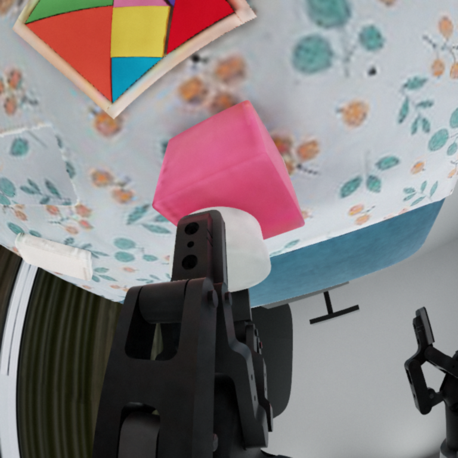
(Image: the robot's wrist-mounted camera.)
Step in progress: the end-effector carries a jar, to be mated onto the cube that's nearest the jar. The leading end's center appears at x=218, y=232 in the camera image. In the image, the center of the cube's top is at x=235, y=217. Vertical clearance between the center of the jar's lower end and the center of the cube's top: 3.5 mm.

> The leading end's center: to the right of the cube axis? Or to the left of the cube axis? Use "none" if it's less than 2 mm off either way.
Left

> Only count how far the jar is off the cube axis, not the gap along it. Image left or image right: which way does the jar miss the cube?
Image left

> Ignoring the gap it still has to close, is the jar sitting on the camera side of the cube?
No

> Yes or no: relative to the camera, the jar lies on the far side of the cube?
Yes

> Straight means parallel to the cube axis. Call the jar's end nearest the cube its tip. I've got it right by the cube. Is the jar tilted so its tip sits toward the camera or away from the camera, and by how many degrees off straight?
Tip away from the camera, 2°

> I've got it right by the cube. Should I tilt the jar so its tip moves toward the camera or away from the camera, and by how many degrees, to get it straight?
Tip toward the camera, 2°
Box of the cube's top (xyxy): [150, 149, 305, 257]
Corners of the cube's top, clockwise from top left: x=150, y=206, x=271, y=149, x=305, y=226, x=213, y=257
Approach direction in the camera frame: [-0.06, -0.81, 0.59]
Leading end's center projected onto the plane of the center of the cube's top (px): x=218, y=228
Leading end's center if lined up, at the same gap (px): x=235, y=221
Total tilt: 2 deg
